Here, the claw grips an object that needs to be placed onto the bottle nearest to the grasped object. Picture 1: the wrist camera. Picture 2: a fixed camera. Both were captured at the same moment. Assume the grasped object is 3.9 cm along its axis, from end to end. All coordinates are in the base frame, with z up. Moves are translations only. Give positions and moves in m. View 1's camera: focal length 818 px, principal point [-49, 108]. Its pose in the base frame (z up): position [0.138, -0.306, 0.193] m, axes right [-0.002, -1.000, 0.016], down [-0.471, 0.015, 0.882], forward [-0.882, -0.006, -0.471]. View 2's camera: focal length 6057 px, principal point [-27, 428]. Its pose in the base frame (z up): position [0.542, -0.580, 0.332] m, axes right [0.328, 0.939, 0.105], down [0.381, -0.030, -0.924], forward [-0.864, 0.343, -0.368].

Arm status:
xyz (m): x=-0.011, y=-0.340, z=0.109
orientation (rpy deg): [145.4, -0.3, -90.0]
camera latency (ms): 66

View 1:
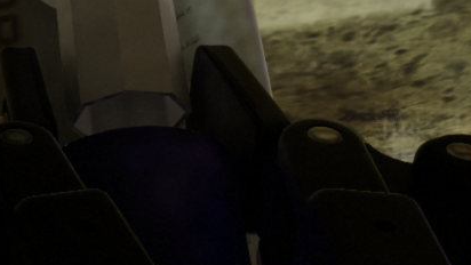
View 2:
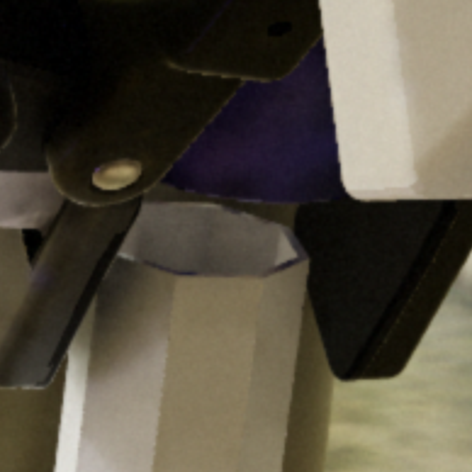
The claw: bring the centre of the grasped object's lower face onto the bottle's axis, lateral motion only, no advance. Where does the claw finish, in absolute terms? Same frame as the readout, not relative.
x=-0.013, y=-0.341, z=0.109
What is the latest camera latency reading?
66 ms
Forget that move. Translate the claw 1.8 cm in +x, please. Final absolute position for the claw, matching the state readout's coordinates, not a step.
x=0.007, y=-0.340, z=0.109
